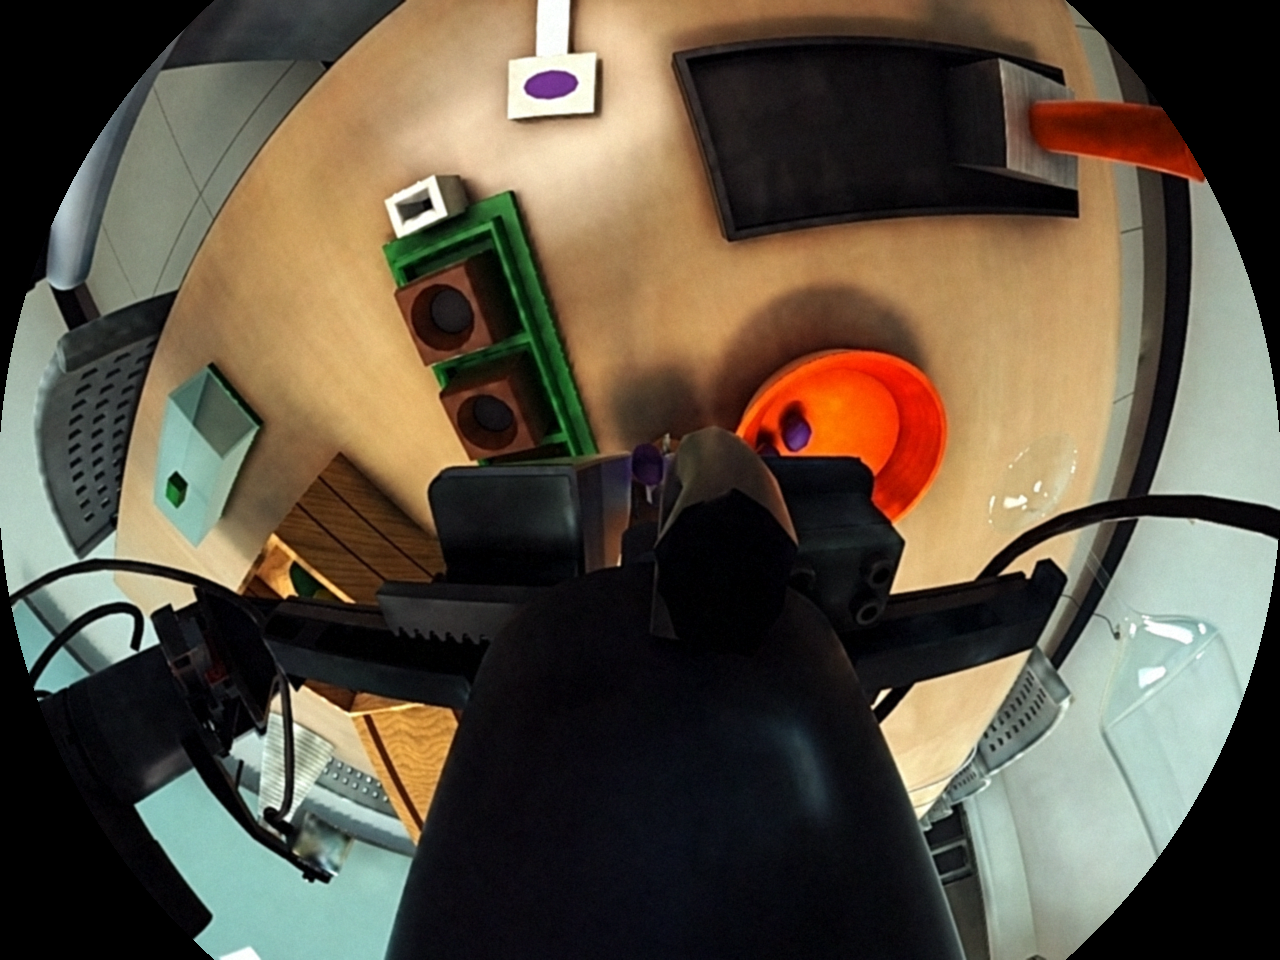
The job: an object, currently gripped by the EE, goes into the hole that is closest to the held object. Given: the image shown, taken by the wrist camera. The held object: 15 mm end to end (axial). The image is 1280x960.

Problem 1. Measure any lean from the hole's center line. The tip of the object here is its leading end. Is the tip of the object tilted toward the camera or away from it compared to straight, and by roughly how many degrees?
Toward the camera, 15.9°

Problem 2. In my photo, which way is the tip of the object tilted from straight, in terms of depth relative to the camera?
Toward the camera

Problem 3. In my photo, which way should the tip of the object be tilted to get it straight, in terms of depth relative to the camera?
Away from the camera

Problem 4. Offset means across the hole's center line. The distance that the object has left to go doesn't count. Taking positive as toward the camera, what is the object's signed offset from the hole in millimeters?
-3.3 mm

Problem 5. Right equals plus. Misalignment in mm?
-3.6 mm

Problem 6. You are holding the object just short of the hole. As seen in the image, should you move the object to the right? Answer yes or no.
Yes

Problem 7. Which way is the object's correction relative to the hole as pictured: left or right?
Right
